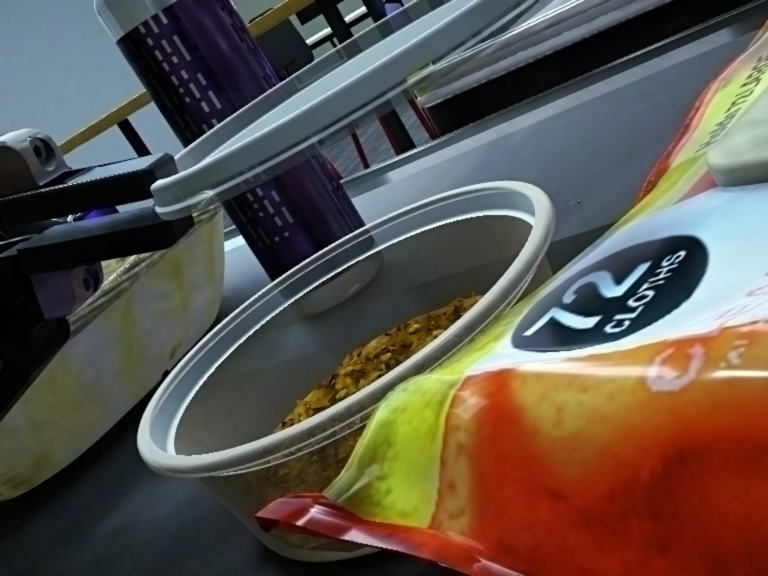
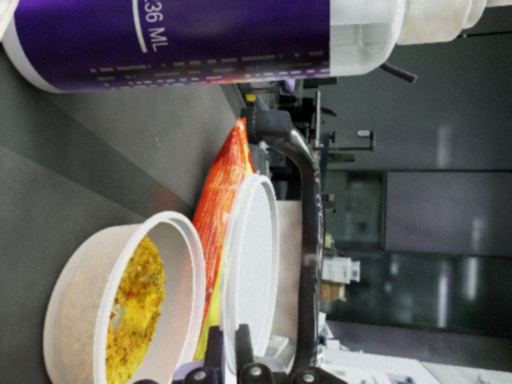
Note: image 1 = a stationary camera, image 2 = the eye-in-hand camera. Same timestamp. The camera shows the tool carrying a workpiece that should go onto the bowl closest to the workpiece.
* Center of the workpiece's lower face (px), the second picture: (251, 268)

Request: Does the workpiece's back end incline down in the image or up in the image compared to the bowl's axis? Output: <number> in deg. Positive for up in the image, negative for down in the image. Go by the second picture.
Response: -0.6
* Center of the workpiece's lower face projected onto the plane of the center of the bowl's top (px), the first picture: (447, 222)
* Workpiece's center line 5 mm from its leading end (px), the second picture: (258, 269)
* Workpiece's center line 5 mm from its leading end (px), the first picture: (358, 64)

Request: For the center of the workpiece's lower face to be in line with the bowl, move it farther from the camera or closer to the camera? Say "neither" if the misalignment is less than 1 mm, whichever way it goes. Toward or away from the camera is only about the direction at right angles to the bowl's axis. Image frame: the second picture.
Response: Closer

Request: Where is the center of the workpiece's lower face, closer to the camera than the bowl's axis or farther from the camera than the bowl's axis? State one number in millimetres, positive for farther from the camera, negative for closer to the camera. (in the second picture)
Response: +23.1
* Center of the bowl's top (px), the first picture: (335, 304)
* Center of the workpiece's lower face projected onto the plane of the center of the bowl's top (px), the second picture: (191, 264)
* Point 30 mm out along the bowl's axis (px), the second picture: (217, 317)
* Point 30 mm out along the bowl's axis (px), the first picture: (271, 204)
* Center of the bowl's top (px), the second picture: (168, 312)
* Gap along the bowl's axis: 41.7 mm

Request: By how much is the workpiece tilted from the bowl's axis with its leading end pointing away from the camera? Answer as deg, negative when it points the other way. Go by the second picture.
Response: +0.4
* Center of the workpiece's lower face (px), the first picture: (369, 82)

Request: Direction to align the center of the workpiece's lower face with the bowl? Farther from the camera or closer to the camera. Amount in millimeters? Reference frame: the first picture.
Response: 11.7 mm closer

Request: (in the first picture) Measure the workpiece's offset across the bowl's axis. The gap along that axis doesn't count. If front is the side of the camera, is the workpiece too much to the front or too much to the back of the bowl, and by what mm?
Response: Too much to the back, 11.7 mm.
